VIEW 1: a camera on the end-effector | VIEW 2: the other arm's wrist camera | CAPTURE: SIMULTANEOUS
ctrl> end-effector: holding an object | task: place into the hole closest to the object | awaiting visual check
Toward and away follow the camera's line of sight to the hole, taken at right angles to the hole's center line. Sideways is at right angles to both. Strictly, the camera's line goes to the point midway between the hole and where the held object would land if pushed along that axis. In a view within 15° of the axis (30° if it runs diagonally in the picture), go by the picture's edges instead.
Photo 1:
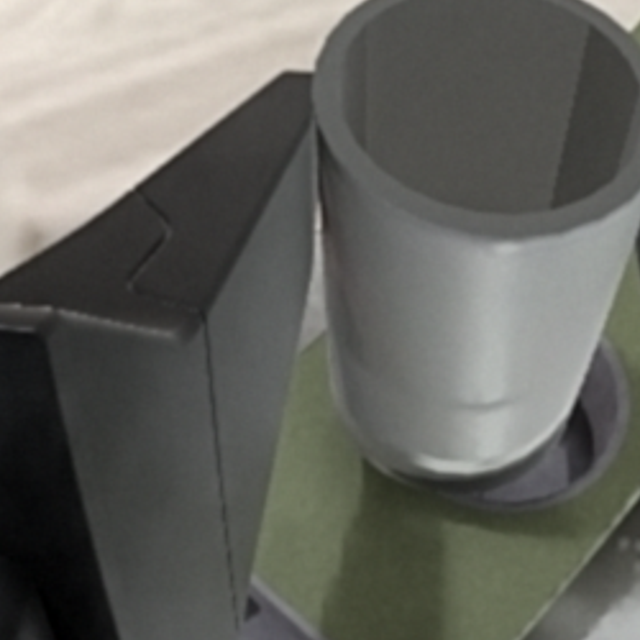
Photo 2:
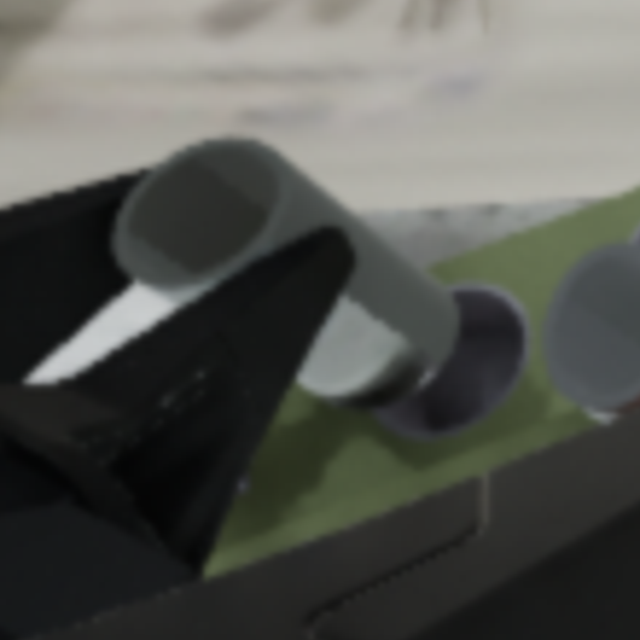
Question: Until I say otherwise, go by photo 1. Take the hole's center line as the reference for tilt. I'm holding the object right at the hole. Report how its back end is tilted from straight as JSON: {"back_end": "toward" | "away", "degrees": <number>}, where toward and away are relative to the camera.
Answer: {"back_end": "away", "degrees": 2}
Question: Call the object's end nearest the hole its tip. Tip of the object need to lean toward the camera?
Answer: No
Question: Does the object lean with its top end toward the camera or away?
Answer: away
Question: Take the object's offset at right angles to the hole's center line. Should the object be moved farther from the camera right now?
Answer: Yes
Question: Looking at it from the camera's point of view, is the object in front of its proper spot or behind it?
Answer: front
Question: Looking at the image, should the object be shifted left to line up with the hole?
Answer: No
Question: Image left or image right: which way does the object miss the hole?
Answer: Image left
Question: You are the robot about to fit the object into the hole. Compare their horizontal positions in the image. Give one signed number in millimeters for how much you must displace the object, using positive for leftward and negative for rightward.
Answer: -7.7 mm
